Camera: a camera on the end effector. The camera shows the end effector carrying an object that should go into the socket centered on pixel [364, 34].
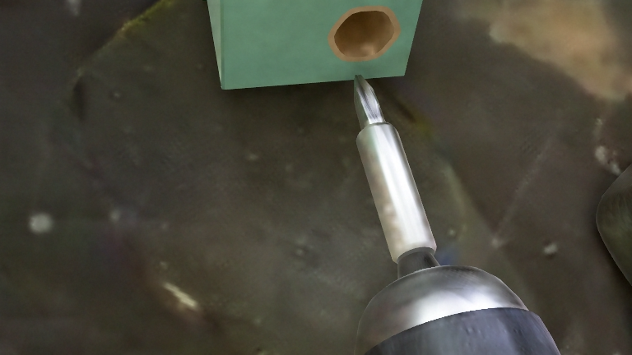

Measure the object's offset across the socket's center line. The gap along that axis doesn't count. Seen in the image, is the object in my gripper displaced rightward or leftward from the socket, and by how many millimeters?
Leftward, 5 mm

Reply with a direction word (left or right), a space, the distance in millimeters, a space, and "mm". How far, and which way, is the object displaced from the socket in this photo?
left 5 mm

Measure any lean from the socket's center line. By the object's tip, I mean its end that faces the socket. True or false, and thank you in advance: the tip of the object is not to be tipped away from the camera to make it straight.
False

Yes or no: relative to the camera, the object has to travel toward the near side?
Yes

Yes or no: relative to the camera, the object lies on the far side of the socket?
Yes
